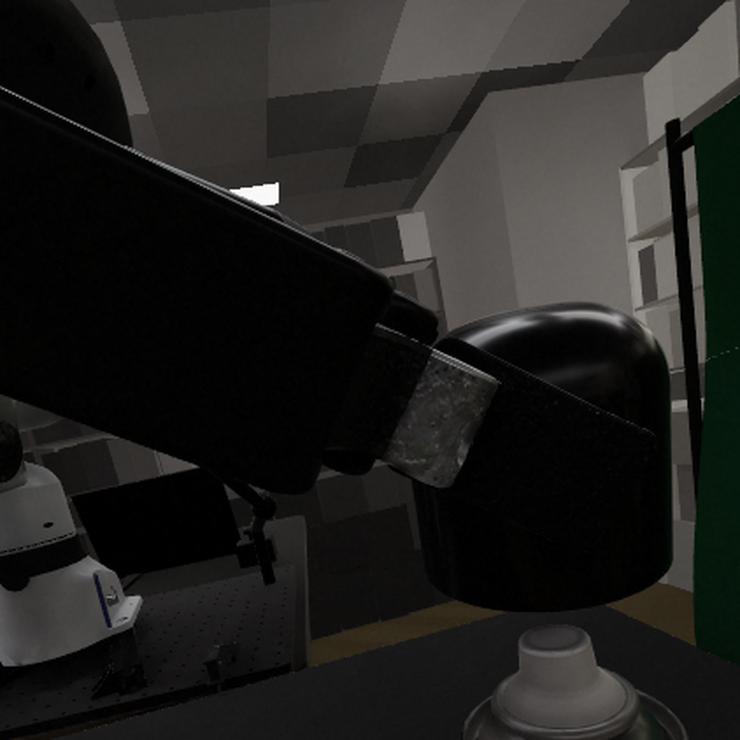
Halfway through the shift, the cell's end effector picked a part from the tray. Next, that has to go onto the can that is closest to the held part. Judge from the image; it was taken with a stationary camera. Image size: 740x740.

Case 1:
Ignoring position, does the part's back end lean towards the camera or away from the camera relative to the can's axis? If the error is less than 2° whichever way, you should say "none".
towards

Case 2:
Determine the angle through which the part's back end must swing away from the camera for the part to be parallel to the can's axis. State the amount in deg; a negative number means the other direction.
+8

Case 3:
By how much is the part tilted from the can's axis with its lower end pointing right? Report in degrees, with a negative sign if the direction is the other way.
-3

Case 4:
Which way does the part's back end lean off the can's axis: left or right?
right

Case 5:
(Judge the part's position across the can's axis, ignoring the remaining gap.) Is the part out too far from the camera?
Yes

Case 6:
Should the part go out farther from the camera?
No

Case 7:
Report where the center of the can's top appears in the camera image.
(552, 637)

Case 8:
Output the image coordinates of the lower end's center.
(539, 553)

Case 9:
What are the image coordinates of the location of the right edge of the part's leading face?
(669, 544)

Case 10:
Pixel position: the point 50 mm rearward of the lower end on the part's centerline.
(519, 325)

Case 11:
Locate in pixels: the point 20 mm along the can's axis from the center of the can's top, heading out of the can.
(540, 553)

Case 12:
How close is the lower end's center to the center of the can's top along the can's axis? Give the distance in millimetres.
18 mm

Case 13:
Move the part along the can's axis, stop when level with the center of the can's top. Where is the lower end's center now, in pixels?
(550, 626)
